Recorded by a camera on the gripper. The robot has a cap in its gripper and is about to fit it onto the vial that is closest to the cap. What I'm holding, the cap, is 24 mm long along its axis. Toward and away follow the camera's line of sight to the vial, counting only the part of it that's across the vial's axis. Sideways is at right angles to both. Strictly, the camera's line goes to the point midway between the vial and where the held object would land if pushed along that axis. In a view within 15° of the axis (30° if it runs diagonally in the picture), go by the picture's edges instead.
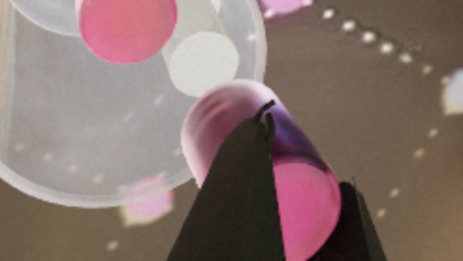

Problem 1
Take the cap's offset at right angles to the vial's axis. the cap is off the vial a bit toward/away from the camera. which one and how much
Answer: away, 2.1 mm
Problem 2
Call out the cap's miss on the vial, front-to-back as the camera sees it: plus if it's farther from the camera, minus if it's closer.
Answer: +2.1 mm
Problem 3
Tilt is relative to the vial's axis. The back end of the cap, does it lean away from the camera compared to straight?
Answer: No
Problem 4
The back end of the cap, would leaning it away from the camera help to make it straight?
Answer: Yes
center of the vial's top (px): x=204, y=64
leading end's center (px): x=233, y=130
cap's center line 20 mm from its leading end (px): x=276, y=200
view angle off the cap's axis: 32 deg
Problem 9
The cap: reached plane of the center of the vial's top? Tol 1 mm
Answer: no
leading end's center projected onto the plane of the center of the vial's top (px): x=209, y=73
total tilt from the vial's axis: 4 deg
